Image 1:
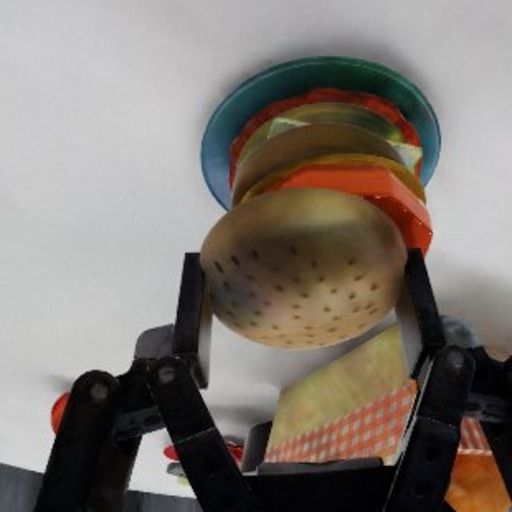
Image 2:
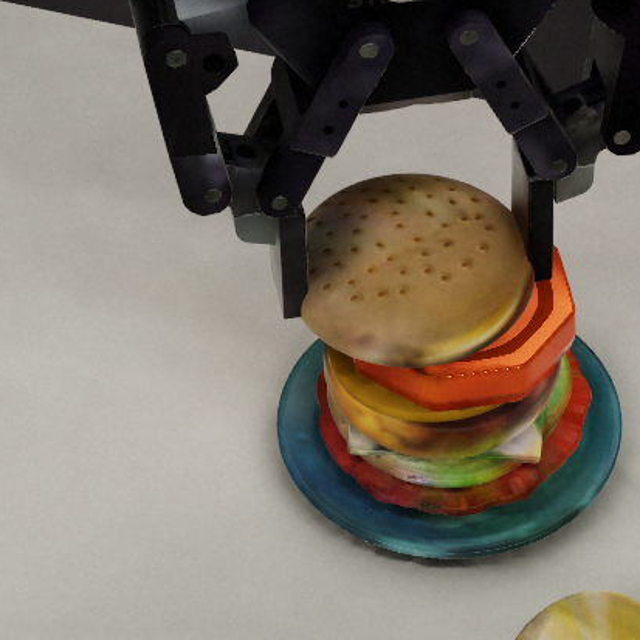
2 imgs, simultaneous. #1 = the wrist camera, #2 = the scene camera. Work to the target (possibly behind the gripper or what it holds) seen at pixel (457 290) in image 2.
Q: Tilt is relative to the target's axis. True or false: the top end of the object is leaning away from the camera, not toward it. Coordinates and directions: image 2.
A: True

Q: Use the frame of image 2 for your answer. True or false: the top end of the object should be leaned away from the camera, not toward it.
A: False

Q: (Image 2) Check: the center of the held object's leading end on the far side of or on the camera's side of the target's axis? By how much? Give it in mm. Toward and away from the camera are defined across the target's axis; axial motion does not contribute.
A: Camera's side, 0.7 mm
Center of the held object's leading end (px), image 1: (301, 263)
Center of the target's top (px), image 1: (339, 259)
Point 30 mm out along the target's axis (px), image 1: (348, 337)
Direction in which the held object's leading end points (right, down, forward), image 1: [-0.09, -0.69, 0.72]
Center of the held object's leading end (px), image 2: (410, 284)
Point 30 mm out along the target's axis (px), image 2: (459, 214)
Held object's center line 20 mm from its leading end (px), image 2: (409, 229)
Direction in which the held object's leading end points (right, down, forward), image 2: [0.02, 0.74, 0.67]
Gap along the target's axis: 3.0 mm
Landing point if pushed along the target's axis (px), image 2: (410, 291)
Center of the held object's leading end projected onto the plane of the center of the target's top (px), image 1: (301, 256)

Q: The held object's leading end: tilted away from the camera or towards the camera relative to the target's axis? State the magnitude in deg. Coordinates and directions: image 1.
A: Away, 4°

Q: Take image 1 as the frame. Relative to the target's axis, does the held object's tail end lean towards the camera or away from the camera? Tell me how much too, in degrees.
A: Towards, 4°
